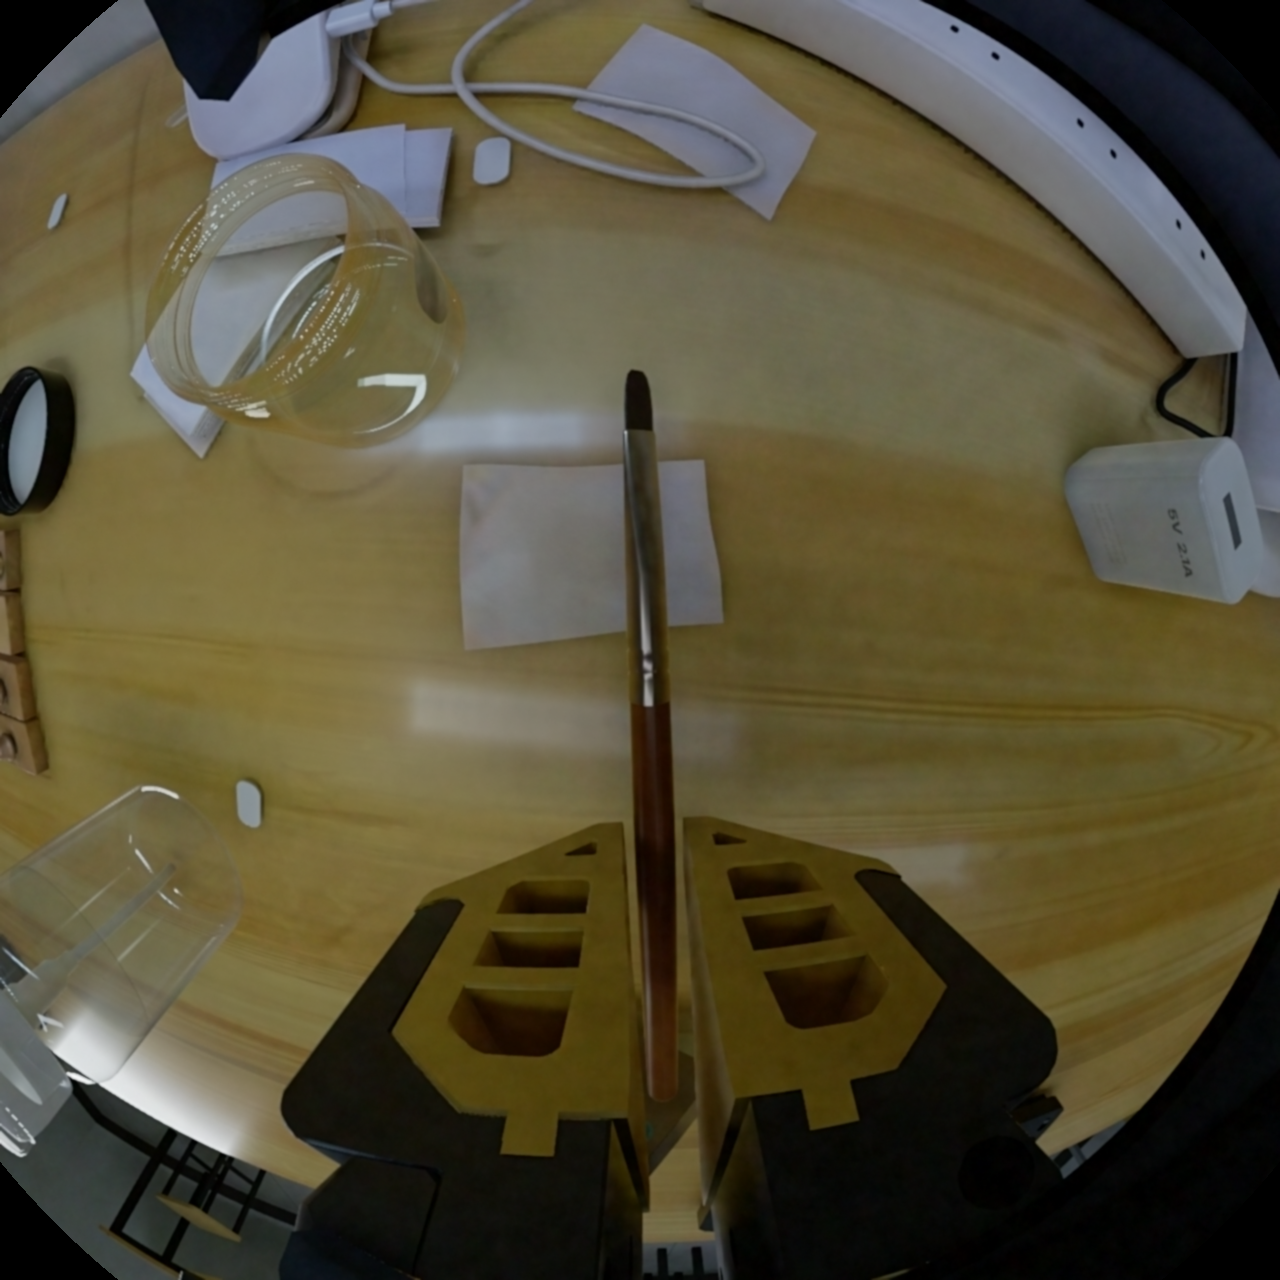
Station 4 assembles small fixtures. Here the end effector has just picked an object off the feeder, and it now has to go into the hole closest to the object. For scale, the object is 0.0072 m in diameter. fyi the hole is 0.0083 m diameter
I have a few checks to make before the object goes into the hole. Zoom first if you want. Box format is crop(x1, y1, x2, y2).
crop(560, 1030, 710, 1180)
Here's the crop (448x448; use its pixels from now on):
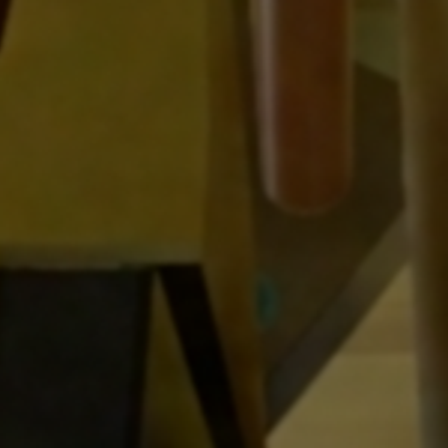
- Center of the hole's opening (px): (224, 300)
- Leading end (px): (307, 189)
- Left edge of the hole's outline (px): (178, 290)
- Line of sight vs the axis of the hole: 29.8 deg
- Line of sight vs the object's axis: 29.8 deg
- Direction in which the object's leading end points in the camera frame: [0.04, 0.97, 0.25]
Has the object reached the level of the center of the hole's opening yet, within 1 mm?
No
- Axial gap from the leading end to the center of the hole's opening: 18.8 mm
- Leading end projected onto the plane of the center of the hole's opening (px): (277, 290)
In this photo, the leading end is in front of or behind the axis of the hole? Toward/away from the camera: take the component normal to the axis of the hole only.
Behind
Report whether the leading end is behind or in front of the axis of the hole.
Behind
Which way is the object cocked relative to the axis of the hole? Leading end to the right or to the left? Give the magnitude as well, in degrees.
8.1 deg right
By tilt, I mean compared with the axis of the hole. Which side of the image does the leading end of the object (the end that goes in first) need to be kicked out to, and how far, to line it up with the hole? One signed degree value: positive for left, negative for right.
8.1°
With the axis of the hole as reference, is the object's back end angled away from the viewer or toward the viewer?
Toward
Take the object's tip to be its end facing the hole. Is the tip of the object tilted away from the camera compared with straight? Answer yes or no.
yes
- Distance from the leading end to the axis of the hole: 5.1 mm
